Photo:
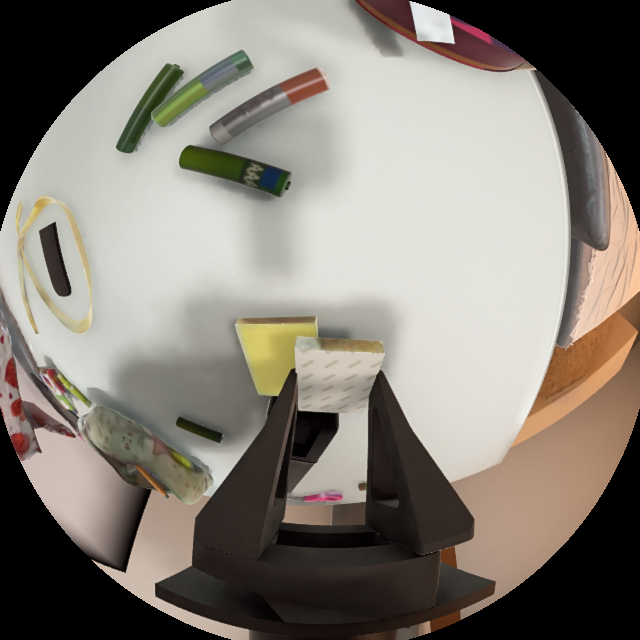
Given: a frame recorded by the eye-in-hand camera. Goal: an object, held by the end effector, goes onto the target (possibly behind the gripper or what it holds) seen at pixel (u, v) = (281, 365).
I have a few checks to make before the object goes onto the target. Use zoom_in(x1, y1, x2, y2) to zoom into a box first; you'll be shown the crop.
zoom_in(170, 190, 490, 510)
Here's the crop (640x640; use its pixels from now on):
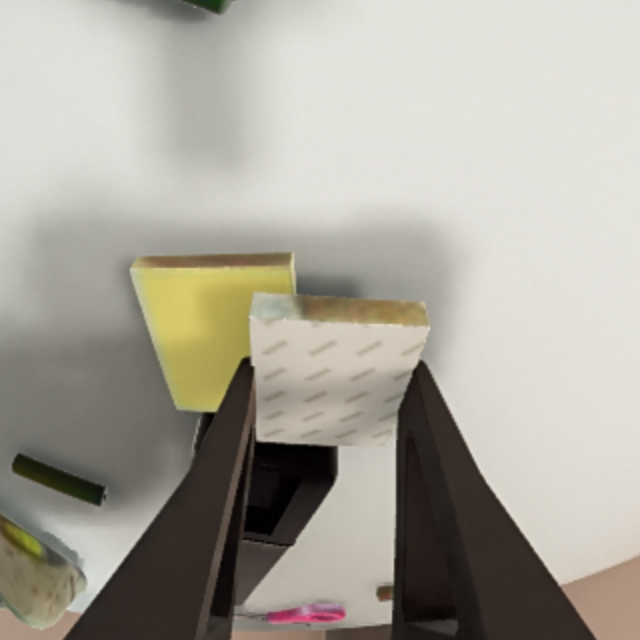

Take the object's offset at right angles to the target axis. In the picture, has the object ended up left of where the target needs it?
No

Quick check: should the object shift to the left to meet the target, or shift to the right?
It should shift to the left.

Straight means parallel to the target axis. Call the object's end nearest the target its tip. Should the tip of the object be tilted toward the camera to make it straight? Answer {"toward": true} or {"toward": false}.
{"toward": false}

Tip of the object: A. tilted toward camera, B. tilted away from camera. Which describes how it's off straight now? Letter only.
A

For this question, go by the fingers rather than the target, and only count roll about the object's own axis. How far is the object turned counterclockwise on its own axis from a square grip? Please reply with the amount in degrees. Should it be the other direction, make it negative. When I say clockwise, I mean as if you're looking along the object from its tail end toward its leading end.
1

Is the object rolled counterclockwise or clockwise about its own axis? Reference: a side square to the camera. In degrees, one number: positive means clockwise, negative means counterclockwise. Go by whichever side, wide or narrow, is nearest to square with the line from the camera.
5

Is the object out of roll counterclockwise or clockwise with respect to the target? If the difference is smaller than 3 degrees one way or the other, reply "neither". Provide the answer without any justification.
Clockwise

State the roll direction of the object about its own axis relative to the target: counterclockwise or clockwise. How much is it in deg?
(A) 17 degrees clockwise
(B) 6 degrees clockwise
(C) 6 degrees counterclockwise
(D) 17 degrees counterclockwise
B

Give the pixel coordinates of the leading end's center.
[329, 370]

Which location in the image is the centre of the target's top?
[223, 351]

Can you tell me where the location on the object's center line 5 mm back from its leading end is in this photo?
[329, 386]

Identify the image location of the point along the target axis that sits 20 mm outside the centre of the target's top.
[208, 412]

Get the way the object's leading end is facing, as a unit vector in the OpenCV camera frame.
[0.04, -0.62, 0.78]

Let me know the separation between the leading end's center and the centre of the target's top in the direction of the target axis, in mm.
3.7 mm

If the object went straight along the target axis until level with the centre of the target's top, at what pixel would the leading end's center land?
[329, 359]

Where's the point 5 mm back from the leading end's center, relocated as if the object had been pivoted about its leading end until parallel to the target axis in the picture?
[329, 385]

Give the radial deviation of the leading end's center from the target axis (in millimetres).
26.9 mm
